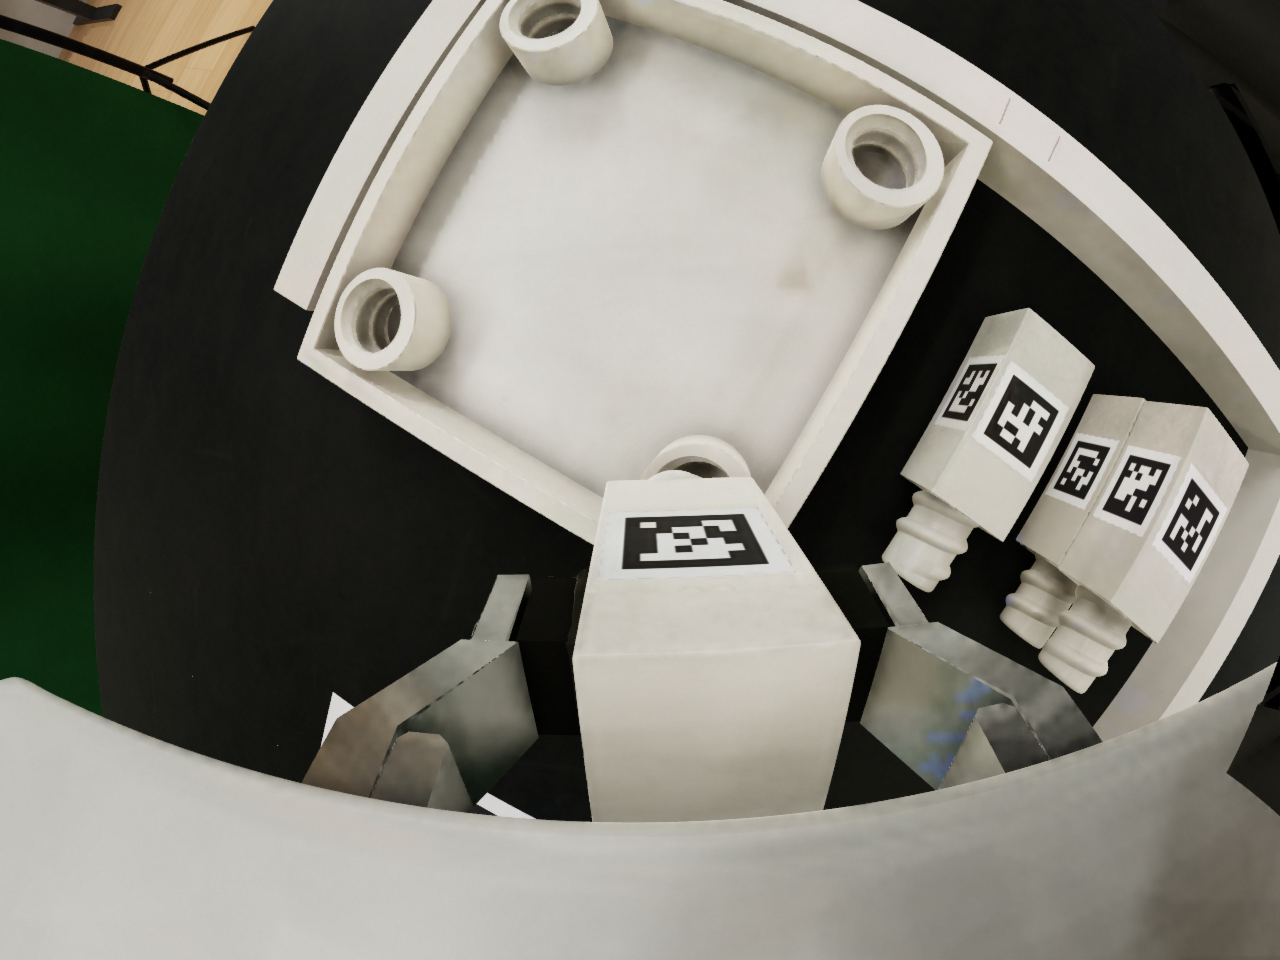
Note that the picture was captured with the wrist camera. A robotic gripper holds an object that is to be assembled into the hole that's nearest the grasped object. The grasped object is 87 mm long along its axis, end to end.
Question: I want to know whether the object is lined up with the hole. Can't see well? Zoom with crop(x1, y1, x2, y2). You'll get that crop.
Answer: crop(480, 390, 780, 690)
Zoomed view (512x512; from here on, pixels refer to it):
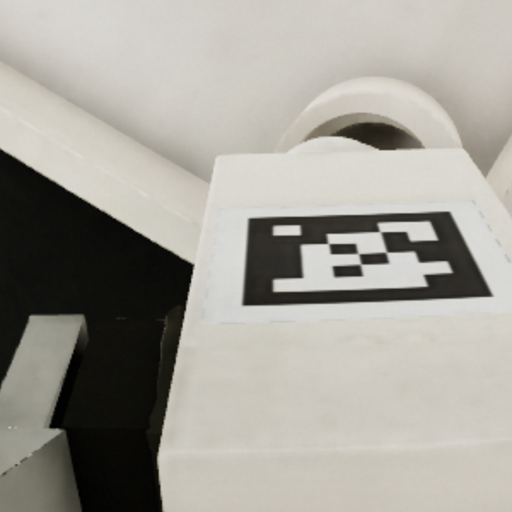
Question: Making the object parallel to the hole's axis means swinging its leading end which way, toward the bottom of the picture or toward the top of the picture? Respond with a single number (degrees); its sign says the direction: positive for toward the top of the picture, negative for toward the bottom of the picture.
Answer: -6
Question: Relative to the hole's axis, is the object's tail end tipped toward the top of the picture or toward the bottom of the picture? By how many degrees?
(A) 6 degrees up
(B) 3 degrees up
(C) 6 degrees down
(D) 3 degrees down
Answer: C
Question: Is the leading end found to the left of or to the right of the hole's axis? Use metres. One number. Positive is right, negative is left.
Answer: -0.004
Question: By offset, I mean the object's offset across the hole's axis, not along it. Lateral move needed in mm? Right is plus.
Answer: 4 mm
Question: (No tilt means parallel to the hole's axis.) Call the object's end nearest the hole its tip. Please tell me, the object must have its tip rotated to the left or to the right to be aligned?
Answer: To the right.
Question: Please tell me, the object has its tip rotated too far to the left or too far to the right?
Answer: Too far to the left.
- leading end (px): (330, 199)
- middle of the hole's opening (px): (362, 188)
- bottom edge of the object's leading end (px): (329, 261)
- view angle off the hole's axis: 12 degrees
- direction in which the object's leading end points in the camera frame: [0.00, -0.28, 0.96]
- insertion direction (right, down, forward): [0.15, -0.17, 0.97]
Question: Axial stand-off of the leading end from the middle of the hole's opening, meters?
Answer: Can't tell exactly when looking along the axis: probably 0.004 to 0.020 m. A side view would help.
